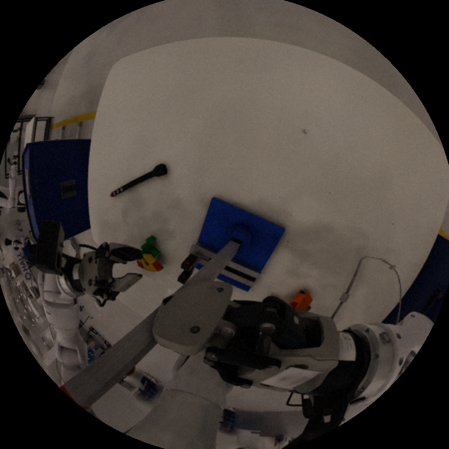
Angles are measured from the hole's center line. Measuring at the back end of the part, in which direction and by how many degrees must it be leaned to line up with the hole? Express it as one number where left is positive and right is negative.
-9°
